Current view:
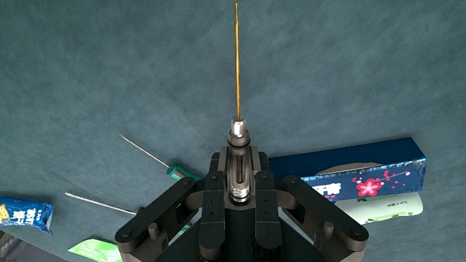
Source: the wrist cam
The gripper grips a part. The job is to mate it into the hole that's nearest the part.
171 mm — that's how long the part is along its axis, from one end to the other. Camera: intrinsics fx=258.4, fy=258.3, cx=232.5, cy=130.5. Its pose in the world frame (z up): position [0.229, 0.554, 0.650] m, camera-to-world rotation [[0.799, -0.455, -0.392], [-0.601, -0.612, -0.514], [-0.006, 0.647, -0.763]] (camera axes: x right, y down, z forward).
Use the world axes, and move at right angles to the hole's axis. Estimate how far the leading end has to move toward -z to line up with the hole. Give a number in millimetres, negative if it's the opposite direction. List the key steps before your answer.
Move to the right ≈ 0.0 mm, along [0.82, -0.57, 0.00]
Move away from the viewer ≈ 0.6 mm, along [0.00, 0.00, -1.00]
z: 0.0 × 0.0 + 0.6 × -1.0 = -0.6 mm
Final answer: 0.6
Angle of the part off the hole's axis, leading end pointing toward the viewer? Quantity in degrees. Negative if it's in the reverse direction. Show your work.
If it were straight, the part would be seen about 36° from end-on
It's seen about 39° from end-on
Its back end leans 39 - 36 = 3° away from the viewer, so its leading end points toward the viewer
Final answer: 3
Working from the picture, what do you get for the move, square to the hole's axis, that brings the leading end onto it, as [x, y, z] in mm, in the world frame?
[0.0, 0.0, -0.6]
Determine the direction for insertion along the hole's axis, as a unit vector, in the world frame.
[-0.57, -0.82, 0.00]
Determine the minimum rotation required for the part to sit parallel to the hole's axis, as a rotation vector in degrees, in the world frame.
[3, -2, 0]
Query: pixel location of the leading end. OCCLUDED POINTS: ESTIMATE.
(240, 195)
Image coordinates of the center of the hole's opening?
(240, 195)
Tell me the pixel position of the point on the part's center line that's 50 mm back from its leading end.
(239, 157)
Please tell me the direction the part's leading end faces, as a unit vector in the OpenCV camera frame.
[0.03, 0.80, 0.60]
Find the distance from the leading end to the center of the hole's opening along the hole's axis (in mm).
1.1 mm
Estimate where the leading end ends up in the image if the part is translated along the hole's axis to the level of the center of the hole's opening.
(240, 196)
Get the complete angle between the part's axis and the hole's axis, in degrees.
3 deg
